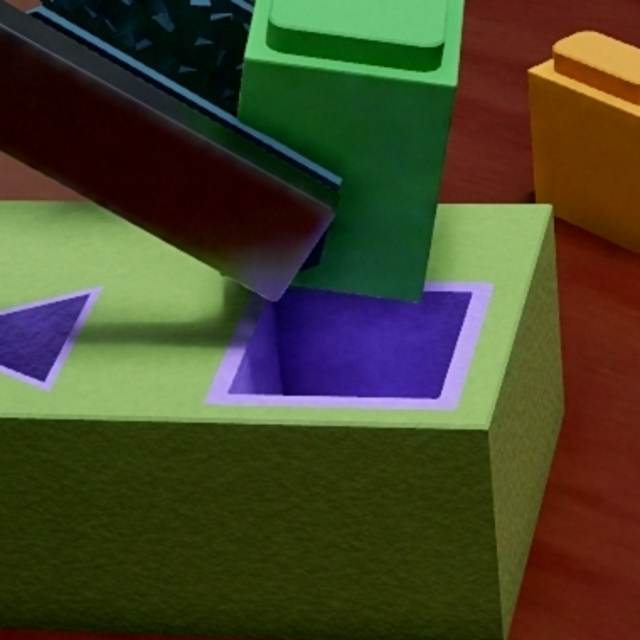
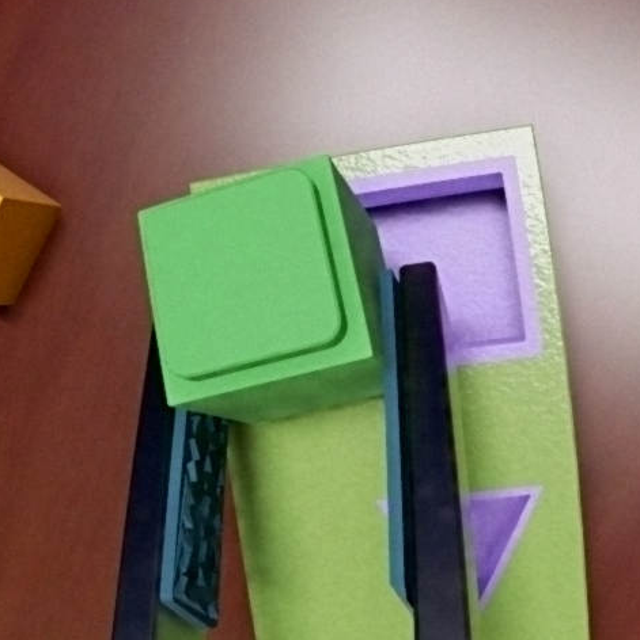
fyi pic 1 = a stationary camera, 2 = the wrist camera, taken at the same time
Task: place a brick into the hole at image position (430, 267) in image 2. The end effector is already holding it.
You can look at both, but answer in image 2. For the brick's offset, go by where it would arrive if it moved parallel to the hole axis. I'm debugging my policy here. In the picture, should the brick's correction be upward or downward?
Upward
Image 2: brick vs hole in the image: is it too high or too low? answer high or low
low
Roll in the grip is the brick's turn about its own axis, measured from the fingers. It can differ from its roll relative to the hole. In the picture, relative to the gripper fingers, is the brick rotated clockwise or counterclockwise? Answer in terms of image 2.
It's rotated counterclockwise.
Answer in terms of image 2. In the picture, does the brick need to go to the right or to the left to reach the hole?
It needs to go to the right.
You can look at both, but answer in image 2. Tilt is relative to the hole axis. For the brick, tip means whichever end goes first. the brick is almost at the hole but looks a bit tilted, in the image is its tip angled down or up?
its tip is angled down.
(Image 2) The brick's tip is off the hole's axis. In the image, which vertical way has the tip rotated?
Down
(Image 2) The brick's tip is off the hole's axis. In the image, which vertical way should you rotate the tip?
Up
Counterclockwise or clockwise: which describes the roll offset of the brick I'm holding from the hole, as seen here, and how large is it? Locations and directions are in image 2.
Counterclockwise, 7°.
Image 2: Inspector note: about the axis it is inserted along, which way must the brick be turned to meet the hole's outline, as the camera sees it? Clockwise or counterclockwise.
clockwise
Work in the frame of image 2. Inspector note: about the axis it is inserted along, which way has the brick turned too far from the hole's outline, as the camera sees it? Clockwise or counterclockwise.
counterclockwise
